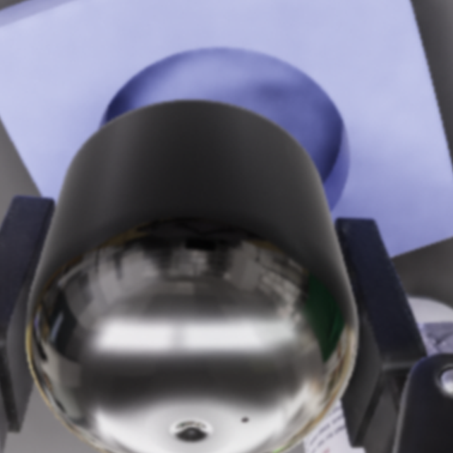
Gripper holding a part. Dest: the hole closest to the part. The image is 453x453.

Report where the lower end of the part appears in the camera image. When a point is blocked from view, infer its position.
[192, 215]

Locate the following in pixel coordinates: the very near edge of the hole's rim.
[232, 47]

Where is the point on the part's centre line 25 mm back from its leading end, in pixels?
[191, 301]

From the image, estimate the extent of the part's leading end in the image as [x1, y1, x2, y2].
[60, 99, 324, 308]

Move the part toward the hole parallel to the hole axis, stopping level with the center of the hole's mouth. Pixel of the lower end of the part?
[196, 182]

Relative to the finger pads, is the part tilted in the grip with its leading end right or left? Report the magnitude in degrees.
0°

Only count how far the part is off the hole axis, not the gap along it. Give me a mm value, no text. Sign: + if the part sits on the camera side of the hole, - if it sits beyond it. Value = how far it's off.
-5

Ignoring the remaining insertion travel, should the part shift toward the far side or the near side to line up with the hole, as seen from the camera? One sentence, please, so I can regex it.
It should shift toward the near side.

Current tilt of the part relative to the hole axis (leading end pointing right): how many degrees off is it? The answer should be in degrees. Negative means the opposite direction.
-3

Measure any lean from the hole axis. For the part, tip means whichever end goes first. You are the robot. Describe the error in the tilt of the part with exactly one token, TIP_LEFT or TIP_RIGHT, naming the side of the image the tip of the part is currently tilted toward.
TIP_LEFT
